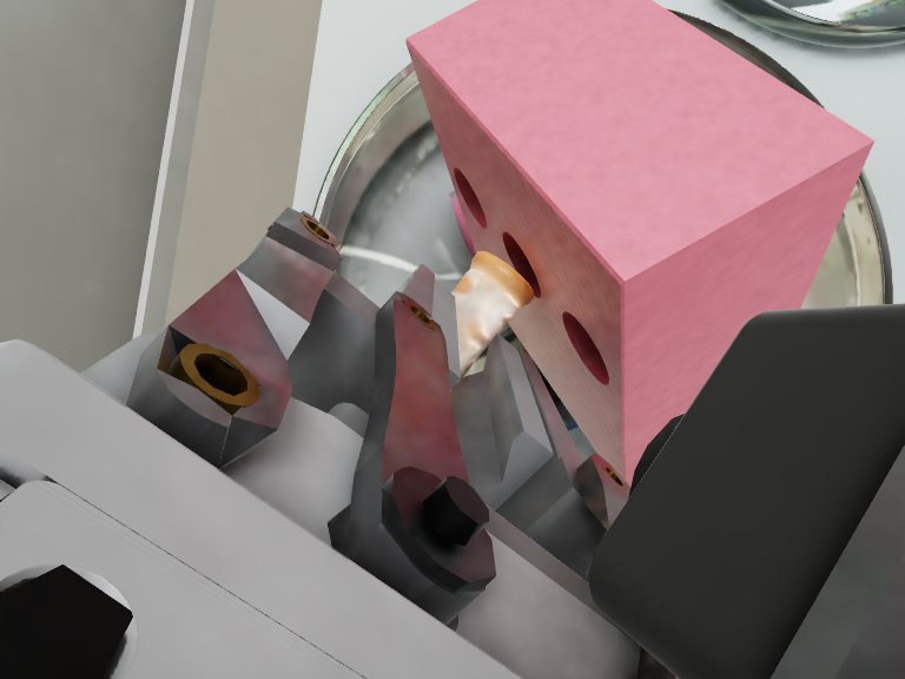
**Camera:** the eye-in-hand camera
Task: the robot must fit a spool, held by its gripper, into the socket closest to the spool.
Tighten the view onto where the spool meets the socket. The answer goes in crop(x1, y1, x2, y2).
crop(370, 210, 560, 400)
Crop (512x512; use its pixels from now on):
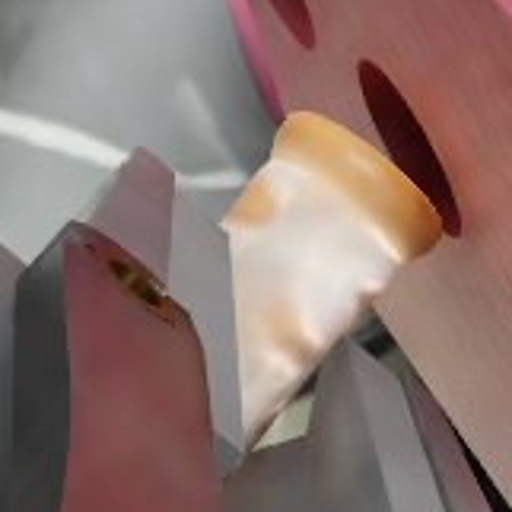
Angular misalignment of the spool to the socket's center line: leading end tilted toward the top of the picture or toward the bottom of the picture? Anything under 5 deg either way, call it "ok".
up
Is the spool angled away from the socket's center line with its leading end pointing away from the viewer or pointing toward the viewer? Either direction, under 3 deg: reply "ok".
away
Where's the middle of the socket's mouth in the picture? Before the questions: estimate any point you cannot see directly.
(408, 149)
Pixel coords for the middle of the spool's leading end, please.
(369, 172)
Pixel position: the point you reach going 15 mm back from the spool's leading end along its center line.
(275, 287)
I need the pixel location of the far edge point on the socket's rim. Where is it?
(391, 159)
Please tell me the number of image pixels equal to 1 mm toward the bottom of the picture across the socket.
10.0
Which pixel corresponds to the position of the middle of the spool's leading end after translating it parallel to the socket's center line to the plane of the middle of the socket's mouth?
(408, 150)
